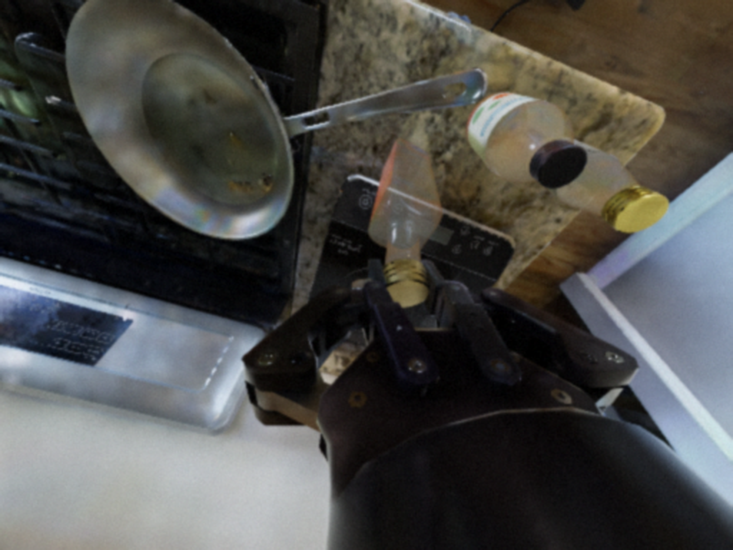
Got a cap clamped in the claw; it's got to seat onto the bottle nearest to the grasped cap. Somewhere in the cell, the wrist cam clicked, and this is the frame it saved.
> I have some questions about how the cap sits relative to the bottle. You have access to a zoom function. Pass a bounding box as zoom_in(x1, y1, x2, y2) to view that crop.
zoom_in(320, 180, 470, 330)
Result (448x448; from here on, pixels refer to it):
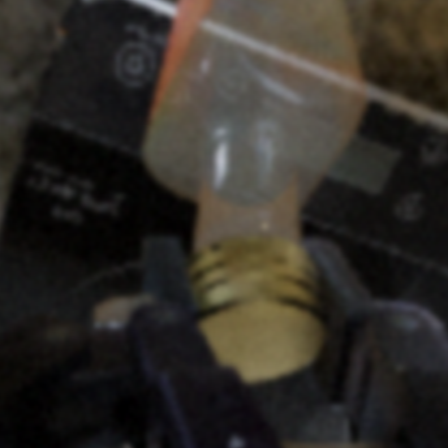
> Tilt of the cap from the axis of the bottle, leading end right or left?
Left
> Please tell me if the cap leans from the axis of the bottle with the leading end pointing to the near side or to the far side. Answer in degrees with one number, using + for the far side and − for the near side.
-12
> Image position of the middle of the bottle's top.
(246, 269)
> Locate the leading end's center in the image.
(244, 281)
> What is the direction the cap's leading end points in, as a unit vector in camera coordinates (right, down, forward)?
[-0.03, -0.78, 0.62]
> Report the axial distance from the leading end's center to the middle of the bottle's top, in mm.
6
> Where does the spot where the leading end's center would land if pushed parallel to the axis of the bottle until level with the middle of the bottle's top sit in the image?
(244, 263)
